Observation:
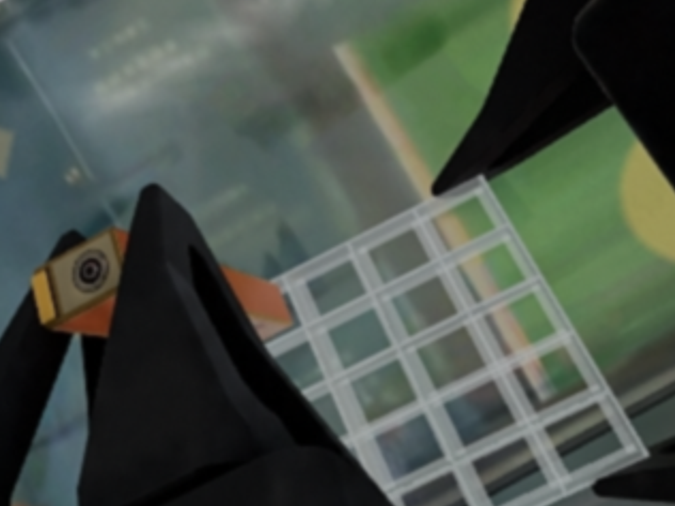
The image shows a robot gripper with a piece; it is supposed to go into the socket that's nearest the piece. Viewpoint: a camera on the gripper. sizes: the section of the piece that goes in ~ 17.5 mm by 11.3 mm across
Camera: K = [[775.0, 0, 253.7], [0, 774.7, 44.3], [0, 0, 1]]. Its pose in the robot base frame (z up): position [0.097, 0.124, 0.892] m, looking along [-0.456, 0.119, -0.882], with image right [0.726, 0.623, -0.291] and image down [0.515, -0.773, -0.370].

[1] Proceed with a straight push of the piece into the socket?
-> Not yet. Tilt the piece's rear end 6 degrees to the near side, pivoting on its leading end. Then push it straight in.

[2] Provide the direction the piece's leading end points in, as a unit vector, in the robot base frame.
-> [0.09, 0.04, -0.99]

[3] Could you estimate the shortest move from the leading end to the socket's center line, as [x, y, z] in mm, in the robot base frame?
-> [0.1, 0.5, 0.0]

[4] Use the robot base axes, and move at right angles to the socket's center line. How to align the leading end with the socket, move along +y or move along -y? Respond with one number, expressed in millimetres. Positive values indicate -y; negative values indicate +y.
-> -0.5

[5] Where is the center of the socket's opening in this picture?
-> (260, 317)

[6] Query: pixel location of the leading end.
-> (257, 318)

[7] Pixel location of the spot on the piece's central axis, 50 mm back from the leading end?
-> (165, 297)

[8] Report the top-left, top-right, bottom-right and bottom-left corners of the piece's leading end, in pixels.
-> (221, 312), (278, 283), (294, 325), (236, 354)

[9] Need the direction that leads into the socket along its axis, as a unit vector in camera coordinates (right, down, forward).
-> [0.29, 0.37, 0.88]

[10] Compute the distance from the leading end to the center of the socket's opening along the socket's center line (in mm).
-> 1.5 mm

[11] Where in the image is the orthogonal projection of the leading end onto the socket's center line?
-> (259, 317)

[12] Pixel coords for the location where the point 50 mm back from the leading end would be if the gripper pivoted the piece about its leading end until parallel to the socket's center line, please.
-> (186, 304)

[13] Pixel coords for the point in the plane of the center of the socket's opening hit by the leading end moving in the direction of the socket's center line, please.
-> (259, 319)
